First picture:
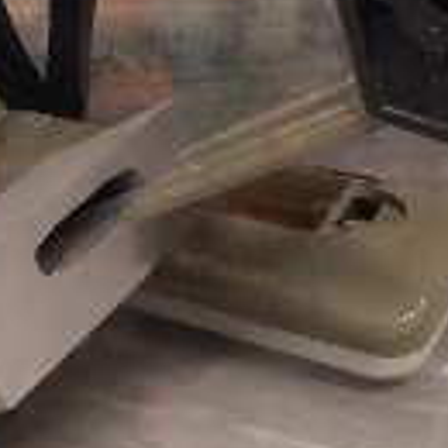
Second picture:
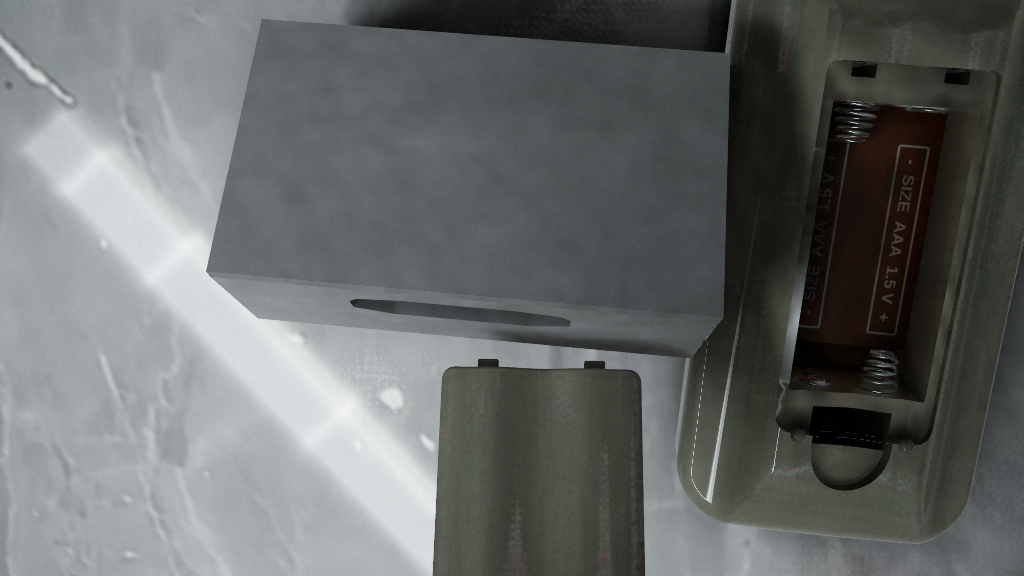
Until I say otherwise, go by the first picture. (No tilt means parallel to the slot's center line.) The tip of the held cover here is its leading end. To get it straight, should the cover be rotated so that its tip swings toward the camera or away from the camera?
Away from the camera

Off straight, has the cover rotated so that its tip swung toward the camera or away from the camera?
Toward the camera

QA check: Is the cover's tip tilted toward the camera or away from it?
The tip is tilted 4.5° toward the camera.

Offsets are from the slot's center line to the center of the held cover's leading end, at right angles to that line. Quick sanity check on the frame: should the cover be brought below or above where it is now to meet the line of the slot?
Below

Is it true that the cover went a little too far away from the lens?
Yes

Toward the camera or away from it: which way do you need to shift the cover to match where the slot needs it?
Toward

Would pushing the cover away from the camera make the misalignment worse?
Yes
